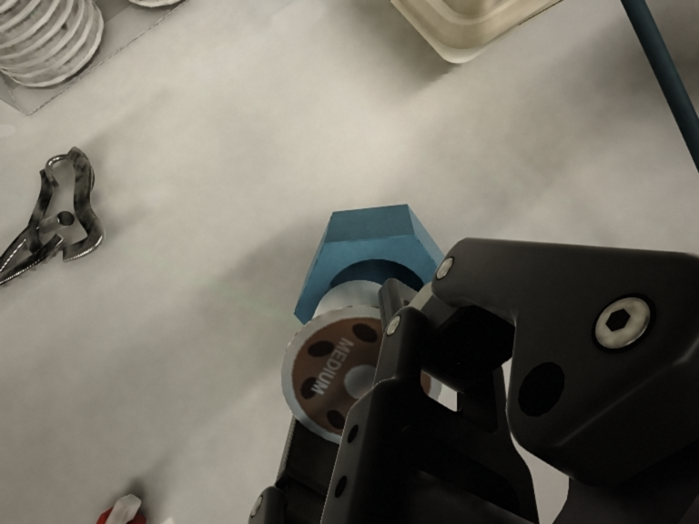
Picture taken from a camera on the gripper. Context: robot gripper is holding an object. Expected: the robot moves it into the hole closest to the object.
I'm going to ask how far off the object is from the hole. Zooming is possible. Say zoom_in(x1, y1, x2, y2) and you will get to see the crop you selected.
zoom_in(230, 210, 460, 440)
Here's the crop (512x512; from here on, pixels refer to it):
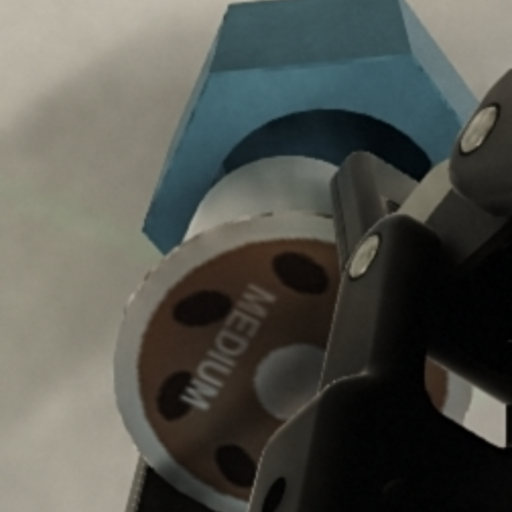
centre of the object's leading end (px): (289, 245)
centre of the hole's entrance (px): (326, 217)
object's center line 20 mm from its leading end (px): (290, 297)
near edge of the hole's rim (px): (330, 108)
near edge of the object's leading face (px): (290, 152)
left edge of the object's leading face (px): (190, 244)
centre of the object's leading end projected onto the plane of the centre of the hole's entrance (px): (289, 234)
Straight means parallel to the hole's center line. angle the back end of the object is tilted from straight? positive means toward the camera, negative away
+7°
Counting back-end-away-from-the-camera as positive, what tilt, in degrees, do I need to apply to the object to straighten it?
7 degrees
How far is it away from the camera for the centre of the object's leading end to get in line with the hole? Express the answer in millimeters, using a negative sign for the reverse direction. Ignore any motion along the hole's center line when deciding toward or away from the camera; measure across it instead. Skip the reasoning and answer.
-4.1
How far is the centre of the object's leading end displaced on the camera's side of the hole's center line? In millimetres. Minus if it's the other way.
-4.1
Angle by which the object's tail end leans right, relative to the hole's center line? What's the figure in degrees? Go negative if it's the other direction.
2
